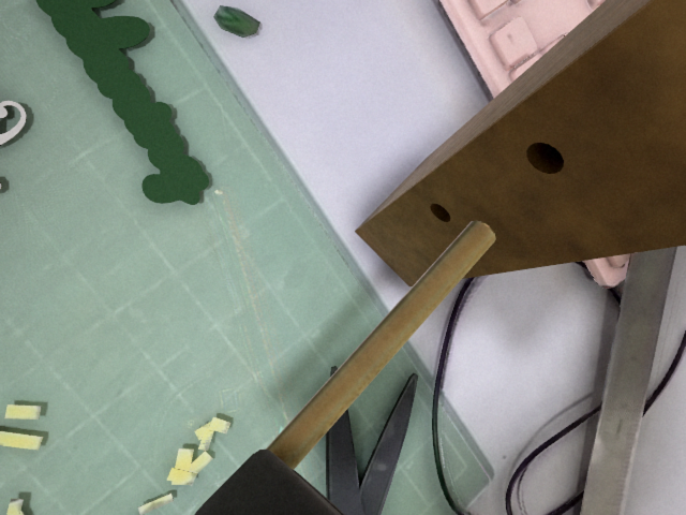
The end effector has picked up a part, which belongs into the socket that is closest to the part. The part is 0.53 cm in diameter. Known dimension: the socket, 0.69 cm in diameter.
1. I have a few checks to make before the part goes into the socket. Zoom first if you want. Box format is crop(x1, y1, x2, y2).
crop(320, 90, 620, 390)
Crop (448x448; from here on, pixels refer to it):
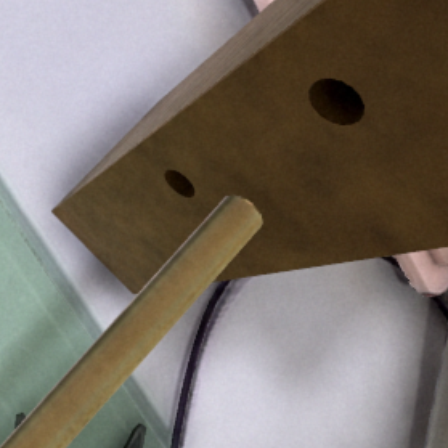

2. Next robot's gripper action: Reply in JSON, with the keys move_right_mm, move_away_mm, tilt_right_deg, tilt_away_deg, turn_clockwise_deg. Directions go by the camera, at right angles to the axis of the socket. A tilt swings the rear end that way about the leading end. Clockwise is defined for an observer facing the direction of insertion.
{"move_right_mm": -0.3, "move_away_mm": -3.7, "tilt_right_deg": 1, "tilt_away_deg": -4, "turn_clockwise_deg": 0}
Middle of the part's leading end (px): (245, 208)
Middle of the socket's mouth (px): (335, 102)
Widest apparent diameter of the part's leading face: 46 px
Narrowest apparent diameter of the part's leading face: 19 px
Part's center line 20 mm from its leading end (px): (135, 332)
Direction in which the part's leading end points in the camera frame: [0.68, -0.71, 0.16]
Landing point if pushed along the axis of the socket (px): (323, 119)
